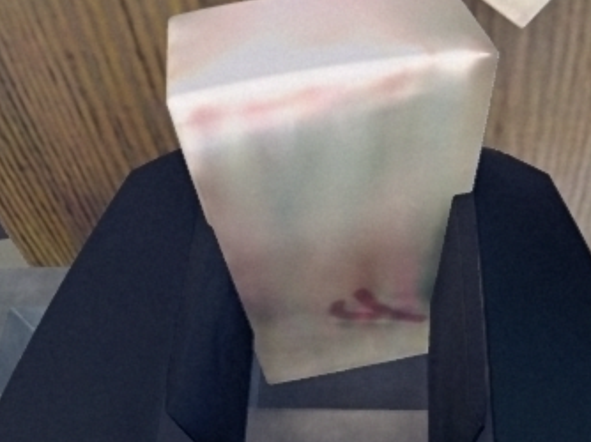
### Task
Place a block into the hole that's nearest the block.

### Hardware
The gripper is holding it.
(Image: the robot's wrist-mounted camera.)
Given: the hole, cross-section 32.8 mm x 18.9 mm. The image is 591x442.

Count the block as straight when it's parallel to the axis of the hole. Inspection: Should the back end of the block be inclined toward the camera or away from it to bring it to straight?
The back end should be inclined 2° toward the camera.
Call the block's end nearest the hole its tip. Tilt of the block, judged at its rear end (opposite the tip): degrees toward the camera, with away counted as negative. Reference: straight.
-2°
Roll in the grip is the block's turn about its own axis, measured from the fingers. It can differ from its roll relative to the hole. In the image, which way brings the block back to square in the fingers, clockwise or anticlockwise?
clockwise
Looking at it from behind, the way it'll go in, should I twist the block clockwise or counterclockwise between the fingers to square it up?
clockwise
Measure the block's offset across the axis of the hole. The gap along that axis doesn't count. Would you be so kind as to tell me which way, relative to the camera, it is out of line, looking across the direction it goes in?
Away from the camera
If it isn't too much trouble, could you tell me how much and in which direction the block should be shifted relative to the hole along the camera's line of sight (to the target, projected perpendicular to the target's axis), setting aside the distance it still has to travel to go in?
4.0 mm toward the camera
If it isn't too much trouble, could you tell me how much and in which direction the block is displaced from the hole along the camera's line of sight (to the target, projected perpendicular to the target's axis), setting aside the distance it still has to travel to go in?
4.0 mm away from the camera
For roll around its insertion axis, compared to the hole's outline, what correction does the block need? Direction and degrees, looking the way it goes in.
Clockwise 13°
